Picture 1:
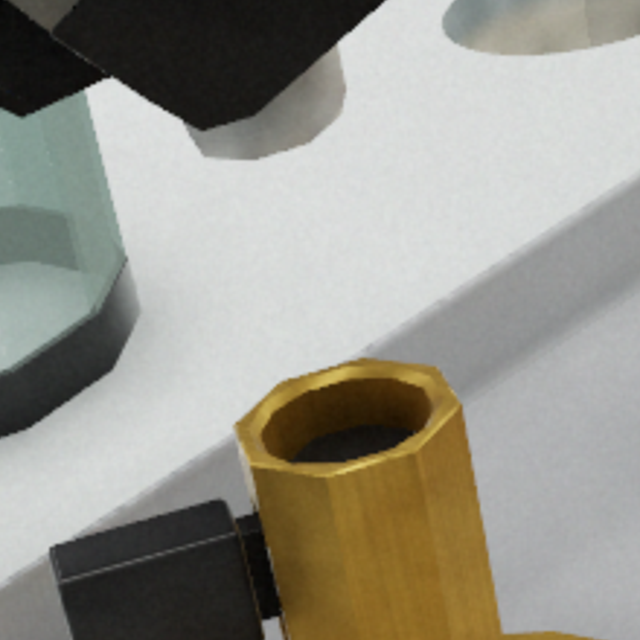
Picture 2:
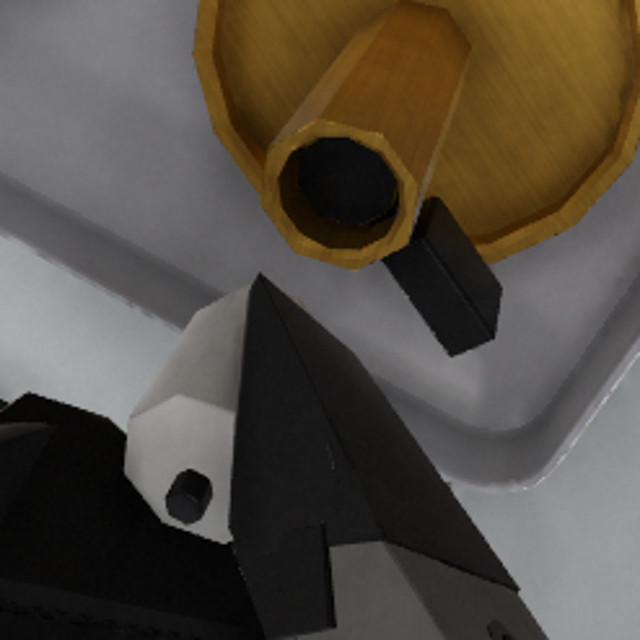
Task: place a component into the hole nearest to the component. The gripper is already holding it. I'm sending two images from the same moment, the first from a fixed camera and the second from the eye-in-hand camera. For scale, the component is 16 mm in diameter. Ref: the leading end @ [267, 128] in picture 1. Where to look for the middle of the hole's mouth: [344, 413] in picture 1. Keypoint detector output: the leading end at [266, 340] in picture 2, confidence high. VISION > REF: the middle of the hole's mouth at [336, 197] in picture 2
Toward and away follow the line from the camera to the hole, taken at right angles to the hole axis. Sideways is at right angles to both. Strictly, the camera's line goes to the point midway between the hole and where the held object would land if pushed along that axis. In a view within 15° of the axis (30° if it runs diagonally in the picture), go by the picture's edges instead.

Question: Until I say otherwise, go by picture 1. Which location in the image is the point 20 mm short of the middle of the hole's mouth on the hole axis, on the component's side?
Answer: [311, 249]
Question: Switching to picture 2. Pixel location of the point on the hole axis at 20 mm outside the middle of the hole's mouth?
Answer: [300, 264]
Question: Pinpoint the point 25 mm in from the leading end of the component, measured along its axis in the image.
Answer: [190, 493]
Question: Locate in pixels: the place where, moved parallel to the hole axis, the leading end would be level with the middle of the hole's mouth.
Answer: [335, 210]
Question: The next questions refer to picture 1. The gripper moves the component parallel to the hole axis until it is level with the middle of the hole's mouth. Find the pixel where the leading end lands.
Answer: [326, 412]
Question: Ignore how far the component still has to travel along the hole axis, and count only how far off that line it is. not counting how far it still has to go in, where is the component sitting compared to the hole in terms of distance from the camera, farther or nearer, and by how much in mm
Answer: farther, 1.2 mm
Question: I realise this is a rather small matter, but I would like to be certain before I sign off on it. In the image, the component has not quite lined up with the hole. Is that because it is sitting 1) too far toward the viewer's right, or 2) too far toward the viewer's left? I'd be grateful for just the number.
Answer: 2
